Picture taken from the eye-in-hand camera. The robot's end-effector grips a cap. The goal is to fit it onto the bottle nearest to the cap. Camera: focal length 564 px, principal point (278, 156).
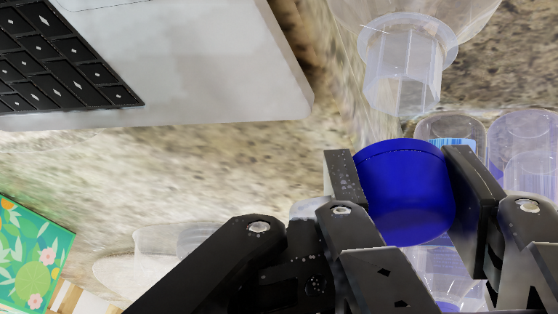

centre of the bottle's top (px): (400, 96)
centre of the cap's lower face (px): (394, 167)
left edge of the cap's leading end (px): (344, 170)
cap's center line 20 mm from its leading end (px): (404, 227)
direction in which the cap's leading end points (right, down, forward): [-0.02, -0.81, 0.58]
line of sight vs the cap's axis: 57 deg
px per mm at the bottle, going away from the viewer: 1.9
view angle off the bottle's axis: 55 deg
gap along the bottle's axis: 24 mm
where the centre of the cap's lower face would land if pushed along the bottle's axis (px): (402, 99)
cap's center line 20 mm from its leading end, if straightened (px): (386, 229)
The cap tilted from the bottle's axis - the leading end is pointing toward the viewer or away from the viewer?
away
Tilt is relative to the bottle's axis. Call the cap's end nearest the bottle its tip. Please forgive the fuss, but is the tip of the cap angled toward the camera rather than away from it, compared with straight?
No
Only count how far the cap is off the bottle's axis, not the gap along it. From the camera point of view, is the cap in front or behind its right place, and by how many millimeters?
Behind, 2 mm
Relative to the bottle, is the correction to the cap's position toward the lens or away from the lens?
Toward the lens
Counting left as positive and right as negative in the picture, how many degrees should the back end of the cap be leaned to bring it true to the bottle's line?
13°
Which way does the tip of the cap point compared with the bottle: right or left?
Left
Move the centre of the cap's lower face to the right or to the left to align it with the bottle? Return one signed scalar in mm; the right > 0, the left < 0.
-1
